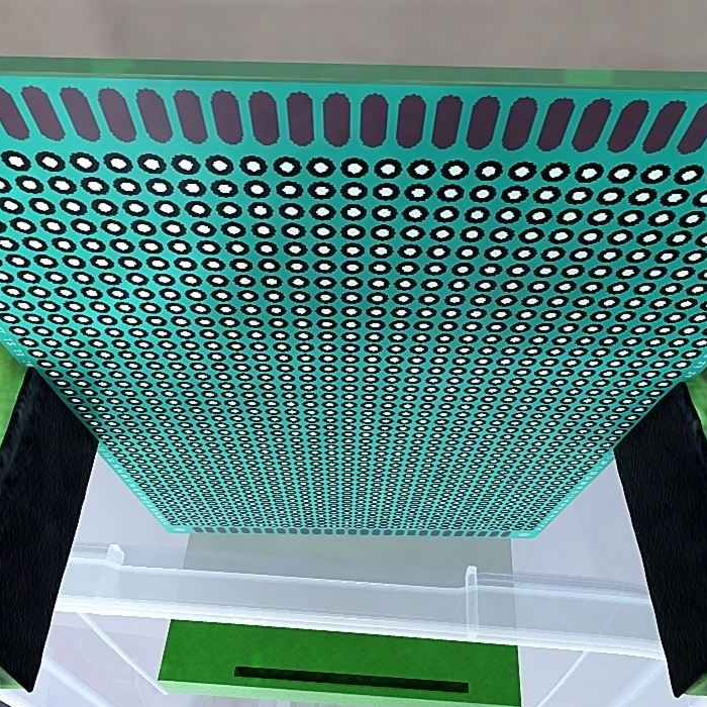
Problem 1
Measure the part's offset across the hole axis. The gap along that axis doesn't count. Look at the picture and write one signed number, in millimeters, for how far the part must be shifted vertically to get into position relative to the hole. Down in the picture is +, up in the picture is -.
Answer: +3 mm
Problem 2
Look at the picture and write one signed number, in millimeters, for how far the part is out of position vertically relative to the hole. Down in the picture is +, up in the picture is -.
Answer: -3 mm
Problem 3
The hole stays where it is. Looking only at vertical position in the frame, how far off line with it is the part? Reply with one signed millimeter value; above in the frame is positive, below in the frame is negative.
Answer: +3 mm
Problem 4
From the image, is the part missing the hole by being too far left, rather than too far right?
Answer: No
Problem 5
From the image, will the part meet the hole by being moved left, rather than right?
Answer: Yes
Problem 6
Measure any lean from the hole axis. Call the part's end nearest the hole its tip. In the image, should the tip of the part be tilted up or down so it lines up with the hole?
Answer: down
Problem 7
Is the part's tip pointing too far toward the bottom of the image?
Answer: No
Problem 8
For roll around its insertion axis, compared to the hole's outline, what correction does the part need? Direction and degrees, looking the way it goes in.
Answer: Clockwise 3°
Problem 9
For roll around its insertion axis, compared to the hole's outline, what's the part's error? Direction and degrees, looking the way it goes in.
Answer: Counterclockwise 3°
